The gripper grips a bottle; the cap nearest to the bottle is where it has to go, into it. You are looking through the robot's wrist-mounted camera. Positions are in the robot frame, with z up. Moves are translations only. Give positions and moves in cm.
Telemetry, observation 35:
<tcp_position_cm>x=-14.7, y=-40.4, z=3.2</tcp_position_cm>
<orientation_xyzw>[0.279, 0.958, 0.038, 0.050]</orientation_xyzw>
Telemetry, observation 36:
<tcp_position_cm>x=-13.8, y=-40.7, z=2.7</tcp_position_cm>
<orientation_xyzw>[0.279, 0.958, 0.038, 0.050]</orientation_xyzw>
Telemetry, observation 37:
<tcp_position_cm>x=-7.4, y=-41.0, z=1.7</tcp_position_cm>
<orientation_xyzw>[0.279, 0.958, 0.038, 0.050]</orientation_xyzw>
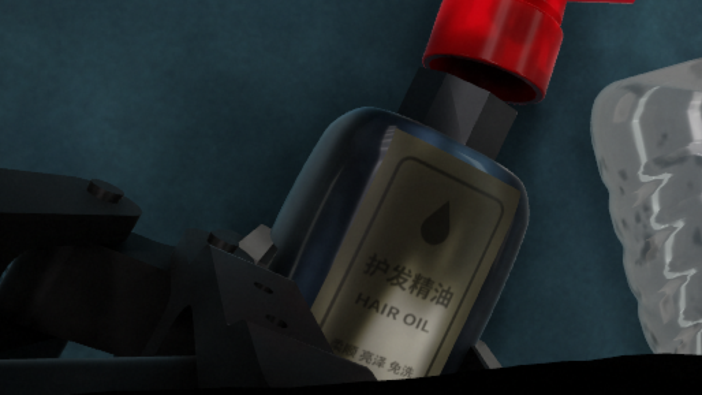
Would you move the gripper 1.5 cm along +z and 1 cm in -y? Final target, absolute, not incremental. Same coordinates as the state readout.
x=-7.4, y=-42.0, z=3.2

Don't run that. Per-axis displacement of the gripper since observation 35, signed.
x=7.3, y=-0.6, z=-1.5

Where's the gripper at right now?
x=-7.4, y=-41.0, z=1.7
